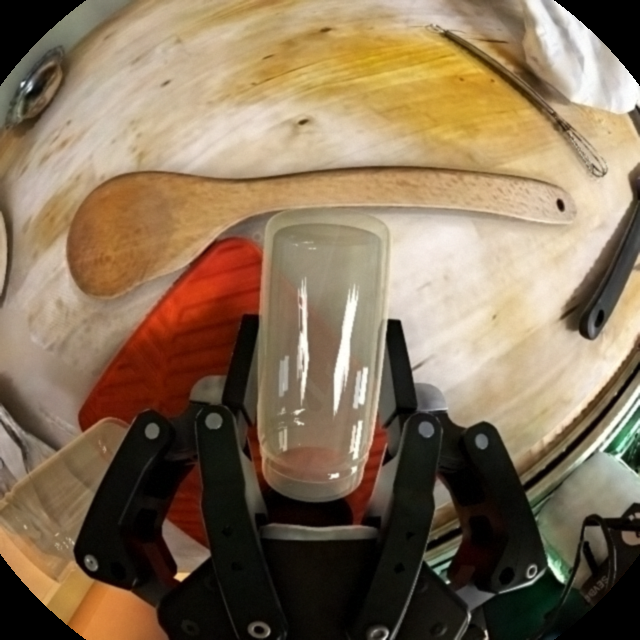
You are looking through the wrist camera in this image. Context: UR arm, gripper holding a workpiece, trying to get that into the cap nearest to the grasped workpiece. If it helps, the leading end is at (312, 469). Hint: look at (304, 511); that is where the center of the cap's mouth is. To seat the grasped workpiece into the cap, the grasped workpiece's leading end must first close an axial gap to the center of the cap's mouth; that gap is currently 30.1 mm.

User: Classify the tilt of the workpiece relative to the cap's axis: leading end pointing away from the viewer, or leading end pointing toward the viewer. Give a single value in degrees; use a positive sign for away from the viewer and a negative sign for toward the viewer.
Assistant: -1
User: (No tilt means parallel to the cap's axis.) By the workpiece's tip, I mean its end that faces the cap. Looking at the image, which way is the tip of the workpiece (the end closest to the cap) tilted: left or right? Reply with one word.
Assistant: right
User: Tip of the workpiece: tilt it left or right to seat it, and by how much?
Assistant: Left by 5°
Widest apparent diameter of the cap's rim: 96 px
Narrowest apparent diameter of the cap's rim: 66 px
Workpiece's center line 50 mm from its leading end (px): (320, 363)
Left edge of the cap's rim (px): (257, 501)
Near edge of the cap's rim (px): (296, 547)
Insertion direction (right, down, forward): [-0.16, 0.98, 0.13]
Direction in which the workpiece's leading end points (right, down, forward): [-0.07, 0.99, 0.10]
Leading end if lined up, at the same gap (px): (312, 468)
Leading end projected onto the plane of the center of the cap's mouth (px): (304, 512)
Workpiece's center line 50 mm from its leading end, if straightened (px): (332, 365)
